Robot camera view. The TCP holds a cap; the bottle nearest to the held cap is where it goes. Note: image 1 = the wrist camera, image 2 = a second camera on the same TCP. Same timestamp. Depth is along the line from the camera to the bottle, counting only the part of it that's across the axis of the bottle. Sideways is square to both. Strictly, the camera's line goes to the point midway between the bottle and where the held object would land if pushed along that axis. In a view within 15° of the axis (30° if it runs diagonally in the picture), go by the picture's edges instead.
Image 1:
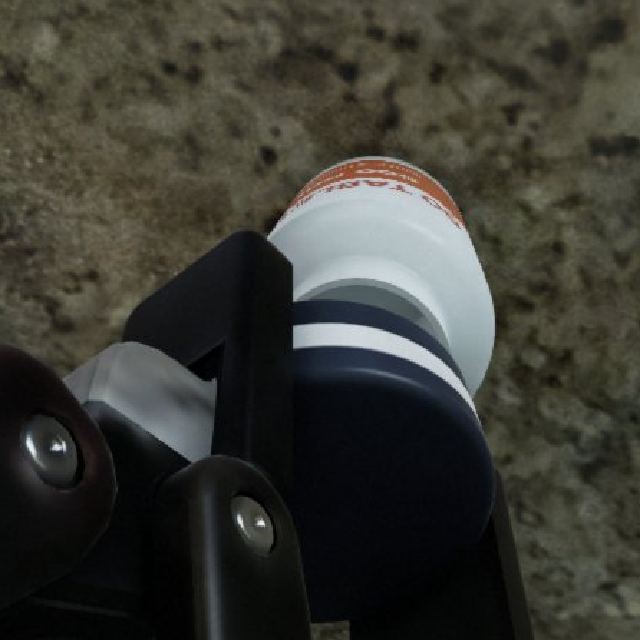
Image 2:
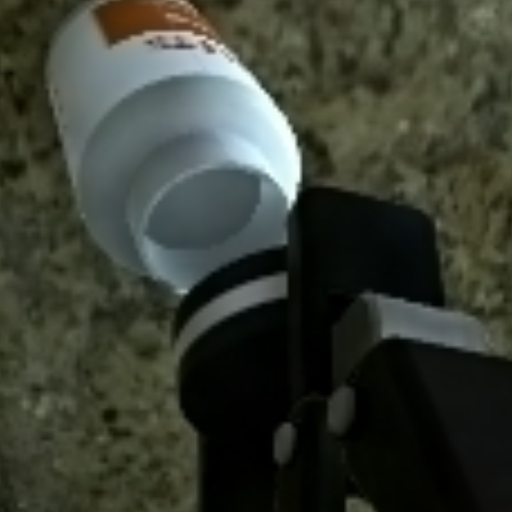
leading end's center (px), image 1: x=313, y=430
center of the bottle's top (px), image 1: x=357, y=368
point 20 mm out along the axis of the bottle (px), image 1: x=352, y=411
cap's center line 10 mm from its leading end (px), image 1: x=320, y=486
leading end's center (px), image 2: x=294, y=320
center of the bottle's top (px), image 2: x=216, y=232
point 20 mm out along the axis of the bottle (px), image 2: x=243, y=285
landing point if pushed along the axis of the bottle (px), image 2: x=227, y=202
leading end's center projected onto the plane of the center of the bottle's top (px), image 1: x=334, y=334

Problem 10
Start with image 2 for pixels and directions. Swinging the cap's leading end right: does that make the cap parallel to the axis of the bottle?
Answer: no

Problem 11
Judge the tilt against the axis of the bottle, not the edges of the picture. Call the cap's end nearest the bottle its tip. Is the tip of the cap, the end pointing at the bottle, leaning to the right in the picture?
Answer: Yes

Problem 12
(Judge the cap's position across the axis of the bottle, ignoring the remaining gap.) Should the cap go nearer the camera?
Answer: No

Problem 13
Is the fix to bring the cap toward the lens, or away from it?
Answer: Away from the lens, 5.2 mm.

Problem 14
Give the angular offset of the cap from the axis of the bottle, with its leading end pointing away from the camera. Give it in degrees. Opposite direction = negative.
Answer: -14

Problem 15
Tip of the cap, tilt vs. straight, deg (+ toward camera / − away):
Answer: 14°
